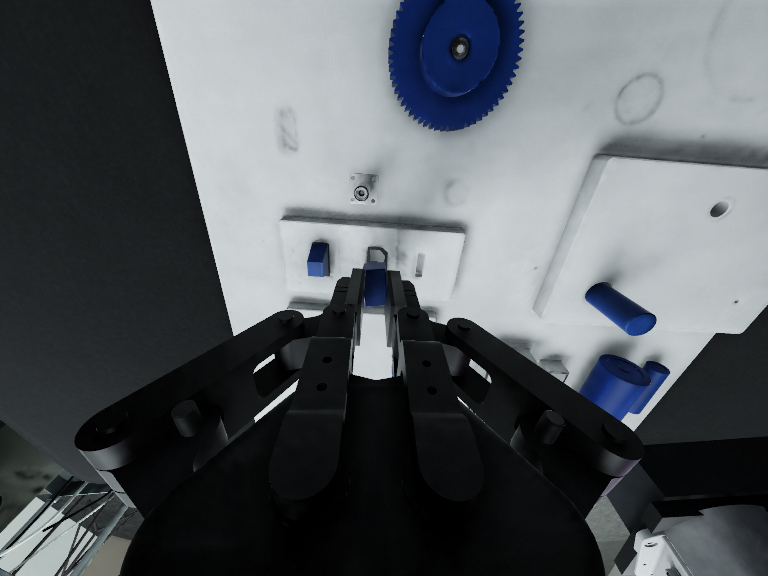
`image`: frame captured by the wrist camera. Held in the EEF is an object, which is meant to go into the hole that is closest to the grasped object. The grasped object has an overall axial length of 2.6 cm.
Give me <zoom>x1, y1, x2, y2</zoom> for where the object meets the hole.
<zoom>320, 220, 420, 320</zoom>
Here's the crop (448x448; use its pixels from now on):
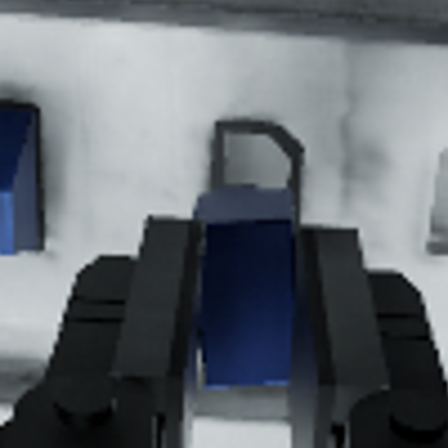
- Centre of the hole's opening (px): (254, 193)
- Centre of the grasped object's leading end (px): (252, 245)
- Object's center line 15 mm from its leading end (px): (249, 278)
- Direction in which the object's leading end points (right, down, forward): [0.00, -0.33, 0.94]
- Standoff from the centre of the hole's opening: 12.8 mm
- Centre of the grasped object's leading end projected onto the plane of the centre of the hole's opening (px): (255, 207)
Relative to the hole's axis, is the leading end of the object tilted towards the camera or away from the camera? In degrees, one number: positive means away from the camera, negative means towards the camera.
+9
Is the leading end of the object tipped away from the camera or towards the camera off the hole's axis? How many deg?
9 degrees away
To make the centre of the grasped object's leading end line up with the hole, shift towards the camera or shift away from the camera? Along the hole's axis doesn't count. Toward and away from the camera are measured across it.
Towards
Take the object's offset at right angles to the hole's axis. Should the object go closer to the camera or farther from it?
Closer
